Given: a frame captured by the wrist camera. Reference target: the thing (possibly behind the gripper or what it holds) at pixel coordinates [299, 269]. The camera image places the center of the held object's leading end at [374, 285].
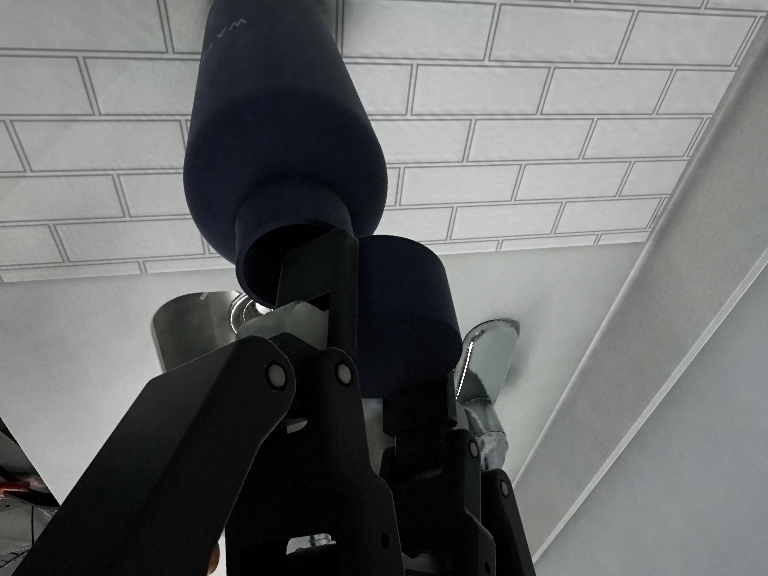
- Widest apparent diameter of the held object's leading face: 144 px
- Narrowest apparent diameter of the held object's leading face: 93 px
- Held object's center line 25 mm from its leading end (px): [383, 357]
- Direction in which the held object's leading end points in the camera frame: [-0.10, -0.76, 0.64]
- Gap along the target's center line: 8.1 mm
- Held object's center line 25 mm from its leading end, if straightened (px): [393, 348]
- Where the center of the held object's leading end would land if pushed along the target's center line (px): [369, 268]
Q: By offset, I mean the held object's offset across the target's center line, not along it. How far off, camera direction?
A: 5.2 mm too far from the camera.
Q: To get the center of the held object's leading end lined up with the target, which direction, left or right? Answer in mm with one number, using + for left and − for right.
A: +20.8
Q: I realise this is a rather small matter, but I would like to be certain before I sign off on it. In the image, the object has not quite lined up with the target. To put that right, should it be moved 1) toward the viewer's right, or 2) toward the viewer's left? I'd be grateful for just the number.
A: 2
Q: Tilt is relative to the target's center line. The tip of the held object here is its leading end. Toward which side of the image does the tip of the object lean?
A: Right
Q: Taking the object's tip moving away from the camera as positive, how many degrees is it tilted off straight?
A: -7°
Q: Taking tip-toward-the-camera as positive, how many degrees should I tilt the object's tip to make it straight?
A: -7 degrees
